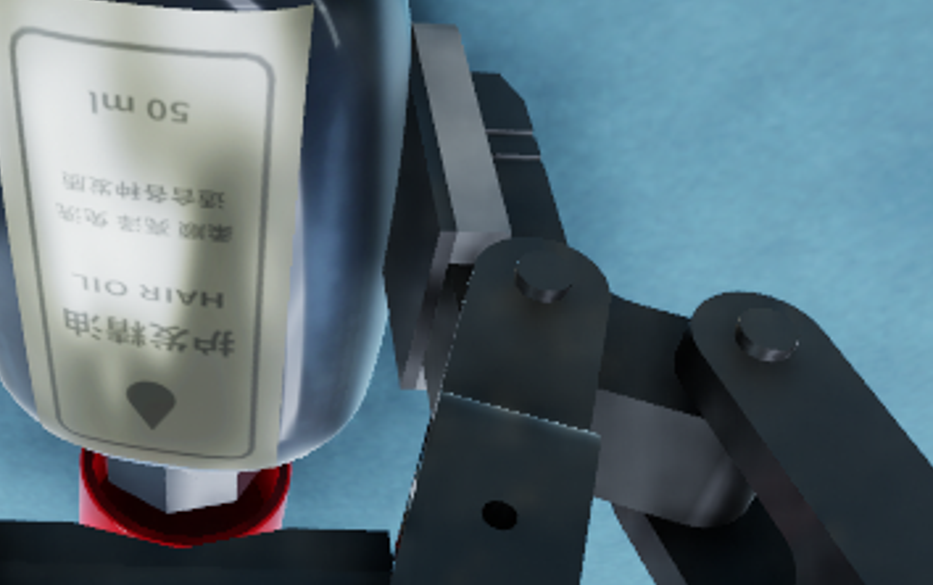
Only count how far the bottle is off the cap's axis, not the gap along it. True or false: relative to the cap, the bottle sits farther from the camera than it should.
True
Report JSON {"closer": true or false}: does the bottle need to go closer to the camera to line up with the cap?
{"closer": true}
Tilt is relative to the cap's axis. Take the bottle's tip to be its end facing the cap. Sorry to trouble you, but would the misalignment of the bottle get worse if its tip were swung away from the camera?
Yes
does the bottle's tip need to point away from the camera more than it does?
no
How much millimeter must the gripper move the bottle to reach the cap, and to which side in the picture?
0.6 mm to the right
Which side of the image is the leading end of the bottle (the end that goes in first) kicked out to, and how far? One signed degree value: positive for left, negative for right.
-4°
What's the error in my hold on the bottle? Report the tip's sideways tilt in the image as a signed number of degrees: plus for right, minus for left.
4°
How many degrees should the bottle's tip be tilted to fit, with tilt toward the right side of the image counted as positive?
-4°
